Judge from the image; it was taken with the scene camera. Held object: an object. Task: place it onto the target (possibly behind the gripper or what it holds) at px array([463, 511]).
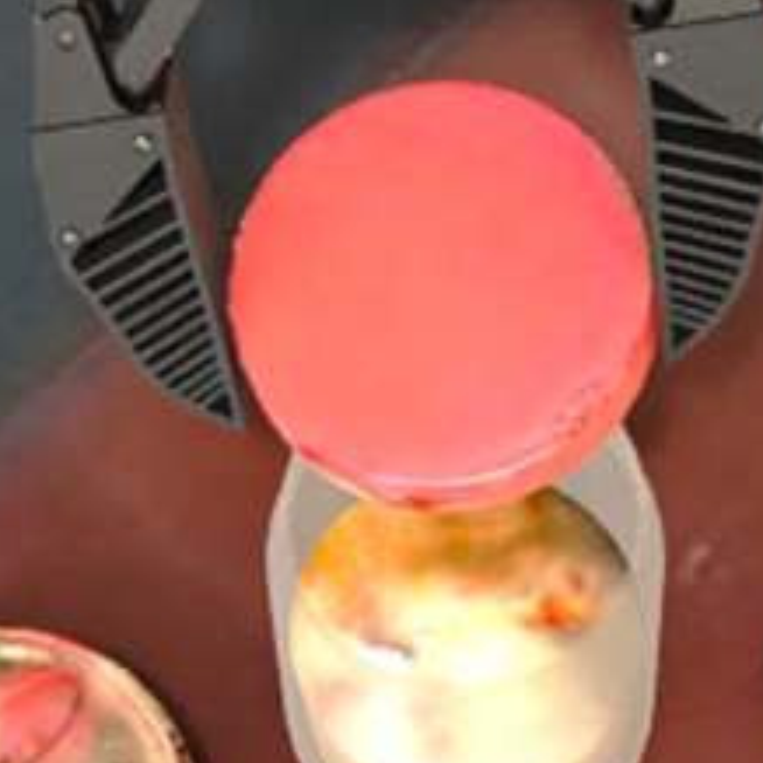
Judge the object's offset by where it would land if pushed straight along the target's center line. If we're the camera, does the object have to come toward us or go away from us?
toward us
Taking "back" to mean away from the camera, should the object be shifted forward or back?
forward
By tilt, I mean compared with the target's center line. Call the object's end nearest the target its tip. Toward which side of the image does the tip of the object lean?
Right
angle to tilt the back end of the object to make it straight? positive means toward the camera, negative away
-7°
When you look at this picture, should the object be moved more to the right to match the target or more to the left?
right
